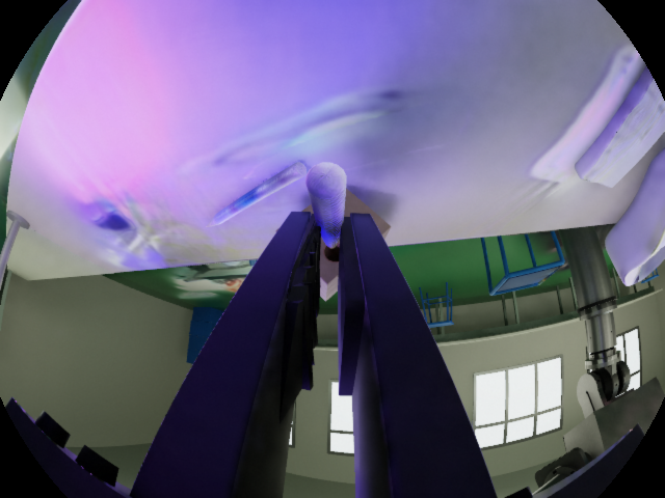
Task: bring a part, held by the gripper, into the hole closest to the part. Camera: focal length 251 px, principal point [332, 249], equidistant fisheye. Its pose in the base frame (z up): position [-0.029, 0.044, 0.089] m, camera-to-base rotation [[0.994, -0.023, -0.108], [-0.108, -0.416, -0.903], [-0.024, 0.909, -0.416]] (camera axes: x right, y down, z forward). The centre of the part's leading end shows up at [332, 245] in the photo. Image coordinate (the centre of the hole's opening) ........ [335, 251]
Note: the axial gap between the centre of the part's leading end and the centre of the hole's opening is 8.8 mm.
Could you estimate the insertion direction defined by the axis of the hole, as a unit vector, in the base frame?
[-0.16, -0.99, 0.00]

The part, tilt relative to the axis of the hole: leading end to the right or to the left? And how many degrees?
2° right

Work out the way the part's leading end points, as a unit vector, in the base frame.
[-0.10, -0.97, -0.23]

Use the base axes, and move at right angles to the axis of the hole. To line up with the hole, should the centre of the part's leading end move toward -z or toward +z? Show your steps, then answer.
Move to the right ≈ 1.7 mm, along [0.98, -0.16, 0.09]
Move away from the viewer ≈ 1.0 mm, along [0.09, -0.01, -1.00]
z: 1.7 × 0.09 + 1.0 × -1.0 = -0.8 mm
So: -z

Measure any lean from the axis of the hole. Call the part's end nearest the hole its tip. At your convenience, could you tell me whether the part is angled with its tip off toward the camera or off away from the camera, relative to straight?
Away

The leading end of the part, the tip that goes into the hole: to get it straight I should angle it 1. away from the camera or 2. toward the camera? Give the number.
2

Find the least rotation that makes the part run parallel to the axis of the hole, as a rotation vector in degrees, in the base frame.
[-13, 2, -3]

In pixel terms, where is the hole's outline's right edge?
[345, 253]

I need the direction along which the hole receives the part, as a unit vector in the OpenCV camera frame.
[-0.05, 0.41, 0.91]

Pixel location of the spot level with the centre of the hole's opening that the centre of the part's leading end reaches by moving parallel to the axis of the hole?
[331, 253]

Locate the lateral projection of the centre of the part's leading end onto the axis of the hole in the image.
[336, 243]
